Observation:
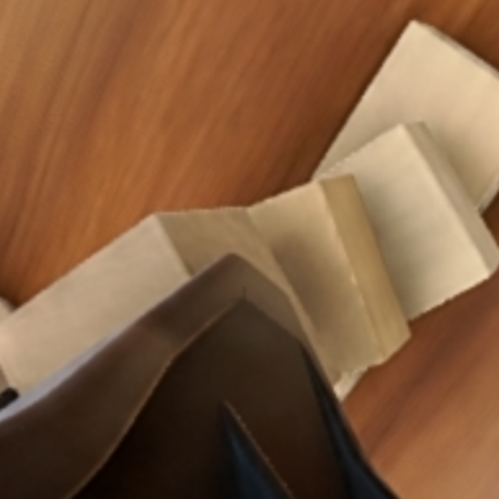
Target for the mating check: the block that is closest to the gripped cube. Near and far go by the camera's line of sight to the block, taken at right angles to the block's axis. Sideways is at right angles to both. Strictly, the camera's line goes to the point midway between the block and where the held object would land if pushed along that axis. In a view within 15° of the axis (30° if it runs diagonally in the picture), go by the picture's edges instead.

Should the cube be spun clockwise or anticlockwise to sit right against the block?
clockwise
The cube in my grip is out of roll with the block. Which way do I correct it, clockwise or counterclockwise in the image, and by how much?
Clockwise, by 11°.
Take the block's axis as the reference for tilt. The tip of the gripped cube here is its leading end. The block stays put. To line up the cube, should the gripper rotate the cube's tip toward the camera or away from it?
Rotate the tip 9° toward the camera.
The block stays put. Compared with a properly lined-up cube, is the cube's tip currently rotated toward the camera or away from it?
The tip is rotated 9° away from the camera.
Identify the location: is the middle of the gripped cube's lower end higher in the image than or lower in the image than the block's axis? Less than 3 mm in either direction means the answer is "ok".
ok
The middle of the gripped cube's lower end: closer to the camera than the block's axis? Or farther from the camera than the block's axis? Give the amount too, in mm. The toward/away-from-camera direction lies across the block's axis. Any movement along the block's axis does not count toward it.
6.9 mm farther
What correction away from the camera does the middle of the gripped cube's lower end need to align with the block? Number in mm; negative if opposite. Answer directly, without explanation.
-6.9
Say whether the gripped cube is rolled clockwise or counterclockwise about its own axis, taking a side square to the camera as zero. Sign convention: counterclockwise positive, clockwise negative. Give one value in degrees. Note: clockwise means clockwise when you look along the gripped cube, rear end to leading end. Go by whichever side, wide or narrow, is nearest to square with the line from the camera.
+3
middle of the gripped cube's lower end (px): (212, 339)
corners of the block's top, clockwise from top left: (167, 238), (317, 177), (385, 364), (229, 404)
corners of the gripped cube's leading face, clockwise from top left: (95, 303), (245, 205), (345, 377), (184, 460)
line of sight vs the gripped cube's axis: 26 degrees
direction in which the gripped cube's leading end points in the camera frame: [0.30, -0.04, 0.95]
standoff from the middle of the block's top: 9.0 mm
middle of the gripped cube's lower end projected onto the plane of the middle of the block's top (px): (241, 324)
